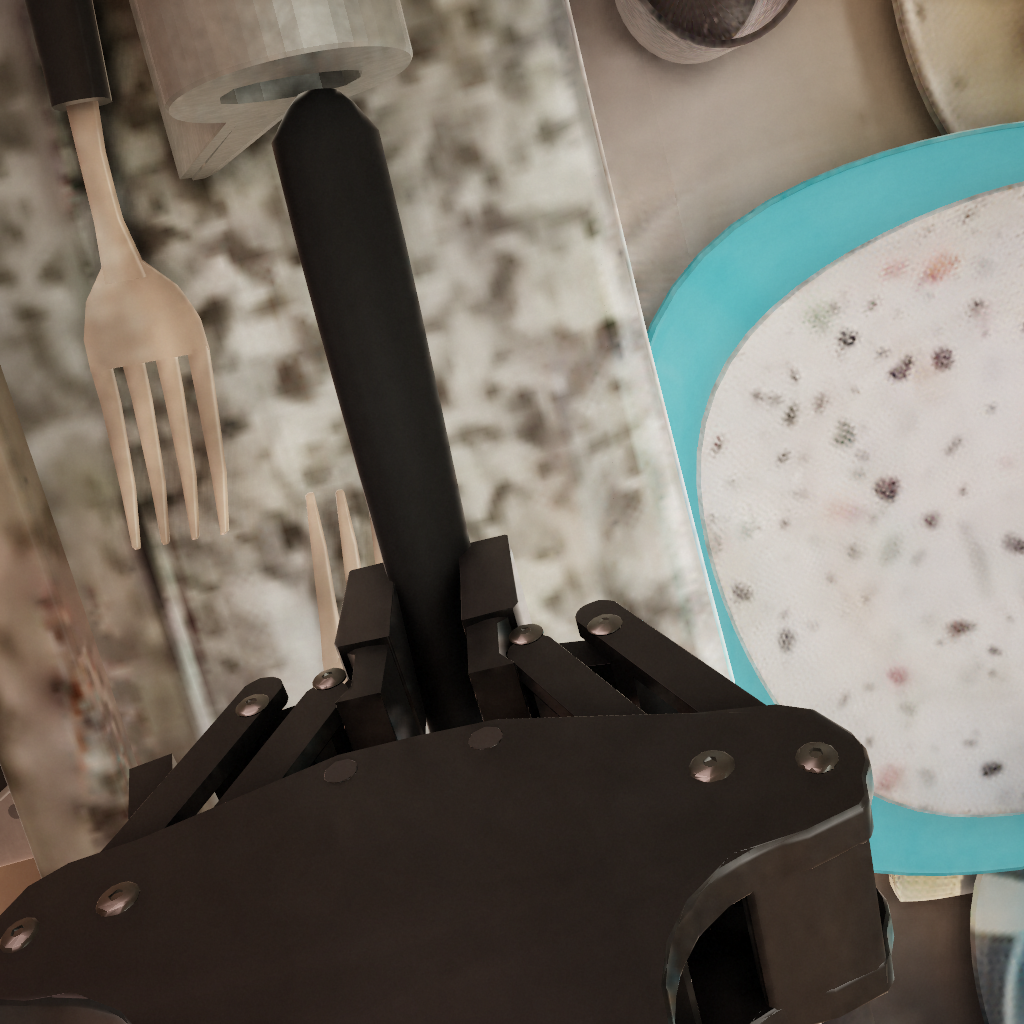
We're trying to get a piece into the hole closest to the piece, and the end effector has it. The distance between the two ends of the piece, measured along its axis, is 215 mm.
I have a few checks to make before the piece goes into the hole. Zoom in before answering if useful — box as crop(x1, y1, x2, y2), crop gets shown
crop(60, 0, 520, 460)
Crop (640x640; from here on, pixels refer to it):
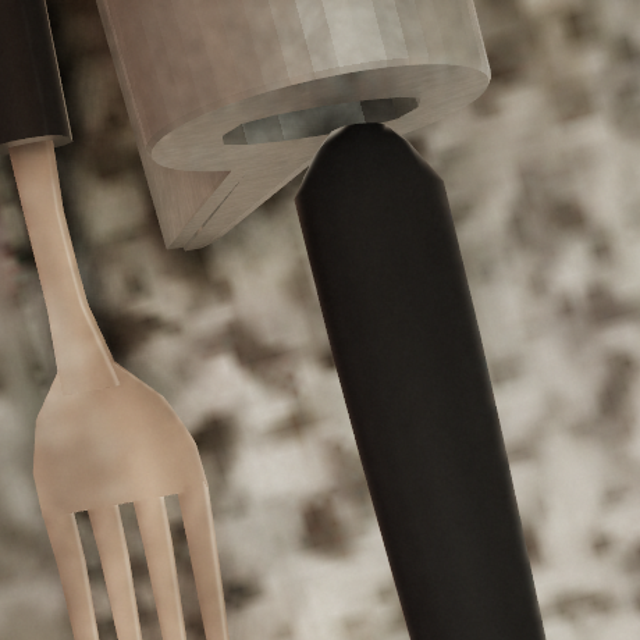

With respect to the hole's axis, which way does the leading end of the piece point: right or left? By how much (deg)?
right, 1°

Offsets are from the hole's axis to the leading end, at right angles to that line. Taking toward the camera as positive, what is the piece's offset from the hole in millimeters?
-4 mm

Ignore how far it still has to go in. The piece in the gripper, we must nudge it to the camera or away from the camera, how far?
To the camera, 4 mm.

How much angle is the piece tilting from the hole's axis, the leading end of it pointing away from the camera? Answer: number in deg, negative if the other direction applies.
+14

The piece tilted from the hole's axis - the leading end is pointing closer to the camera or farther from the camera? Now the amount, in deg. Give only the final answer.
farther, 14°
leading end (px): (357, 140)
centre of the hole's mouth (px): (322, 121)
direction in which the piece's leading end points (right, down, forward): [-0.24, -0.97, 0.07]
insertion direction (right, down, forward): [-0.24, -0.96, -0.16]
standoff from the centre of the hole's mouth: 2 mm
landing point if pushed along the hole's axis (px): (352, 123)
